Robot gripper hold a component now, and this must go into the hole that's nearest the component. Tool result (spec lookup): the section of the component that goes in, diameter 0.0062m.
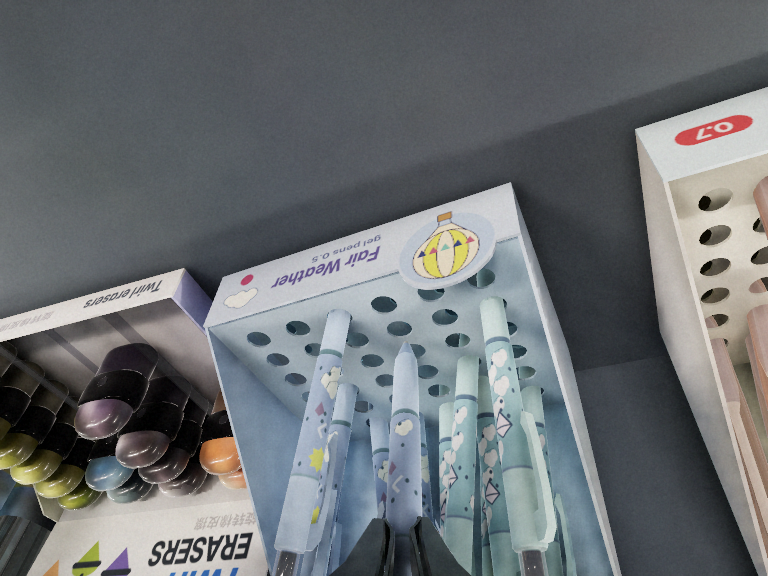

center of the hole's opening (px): (399, 329)
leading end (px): (406, 343)
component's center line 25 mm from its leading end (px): (405, 377)
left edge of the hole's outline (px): (386, 329)
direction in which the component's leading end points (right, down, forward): [0.05, -0.48, 0.88]
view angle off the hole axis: 48.4°
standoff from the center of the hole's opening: 5.8 mm
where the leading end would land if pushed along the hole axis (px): (406, 333)
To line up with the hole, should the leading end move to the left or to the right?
left
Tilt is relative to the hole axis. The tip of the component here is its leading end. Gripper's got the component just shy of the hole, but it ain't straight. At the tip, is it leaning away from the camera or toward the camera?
Away
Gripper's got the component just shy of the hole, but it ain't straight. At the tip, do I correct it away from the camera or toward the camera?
Toward
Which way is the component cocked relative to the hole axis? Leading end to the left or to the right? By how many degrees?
0.0°
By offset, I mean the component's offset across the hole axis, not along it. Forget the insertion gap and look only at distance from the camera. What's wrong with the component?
Too far from the camera.
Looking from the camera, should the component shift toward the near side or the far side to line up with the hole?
Near side
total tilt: 15.5°
